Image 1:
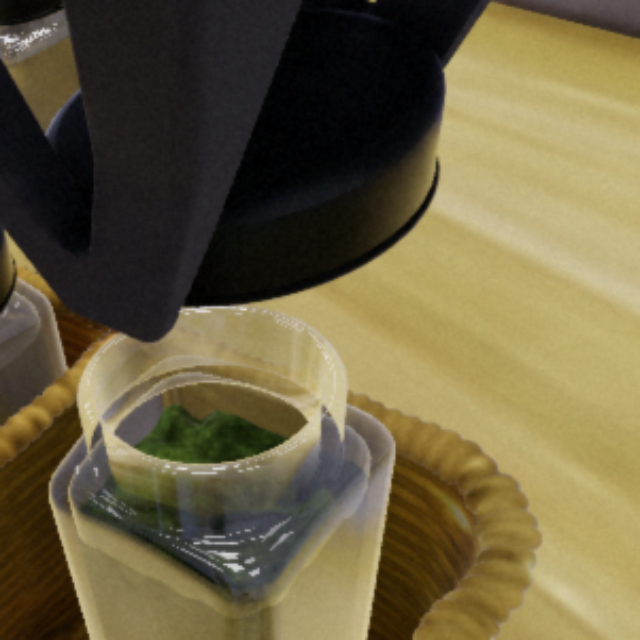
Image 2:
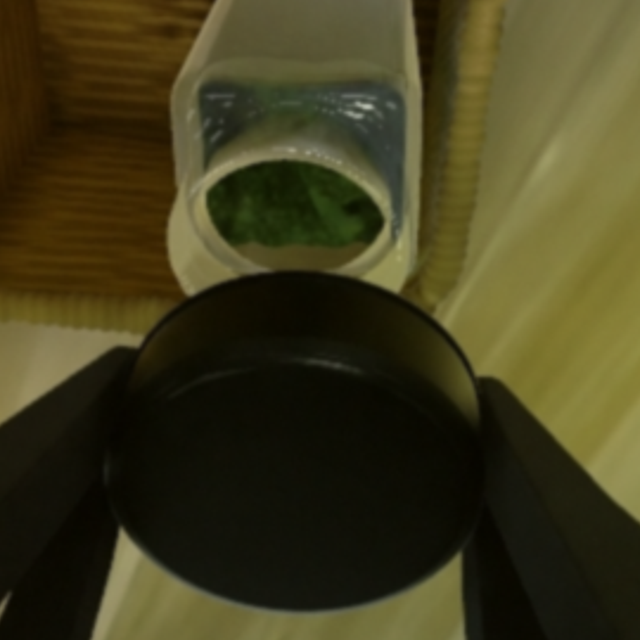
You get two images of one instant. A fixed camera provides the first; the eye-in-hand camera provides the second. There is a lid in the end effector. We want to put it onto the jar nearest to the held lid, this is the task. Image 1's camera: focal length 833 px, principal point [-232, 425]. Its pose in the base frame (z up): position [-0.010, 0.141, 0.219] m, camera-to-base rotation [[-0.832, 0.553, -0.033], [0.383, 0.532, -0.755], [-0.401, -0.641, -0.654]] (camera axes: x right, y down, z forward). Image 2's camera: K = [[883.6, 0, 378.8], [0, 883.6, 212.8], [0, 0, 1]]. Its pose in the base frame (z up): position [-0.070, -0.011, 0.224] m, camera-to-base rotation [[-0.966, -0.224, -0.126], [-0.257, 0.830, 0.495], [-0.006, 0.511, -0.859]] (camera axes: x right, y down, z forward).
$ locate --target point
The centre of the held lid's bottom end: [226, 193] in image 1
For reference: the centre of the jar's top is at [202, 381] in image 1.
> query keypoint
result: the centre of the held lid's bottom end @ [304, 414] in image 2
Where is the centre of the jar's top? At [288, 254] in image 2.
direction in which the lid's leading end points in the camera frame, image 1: [0.40, 0.64, 0.65]
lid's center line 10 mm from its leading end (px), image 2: [297, 476]
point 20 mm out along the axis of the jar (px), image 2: [273, 336]
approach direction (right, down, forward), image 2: [0.01, -0.51, 0.86]
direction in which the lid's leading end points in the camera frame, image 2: [0.01, -0.51, 0.86]
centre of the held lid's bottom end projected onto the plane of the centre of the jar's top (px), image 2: [321, 266]
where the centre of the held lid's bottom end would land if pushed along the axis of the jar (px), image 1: [234, 365]
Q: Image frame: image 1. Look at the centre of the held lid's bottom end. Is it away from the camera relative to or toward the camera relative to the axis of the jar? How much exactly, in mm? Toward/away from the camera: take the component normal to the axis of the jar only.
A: away, 2.9 mm
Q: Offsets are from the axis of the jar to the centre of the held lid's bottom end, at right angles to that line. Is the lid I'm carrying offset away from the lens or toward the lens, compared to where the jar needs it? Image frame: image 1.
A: It's offset away from the lens.
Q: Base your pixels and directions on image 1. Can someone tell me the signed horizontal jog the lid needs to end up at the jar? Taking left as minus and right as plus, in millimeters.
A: -4.6 mm
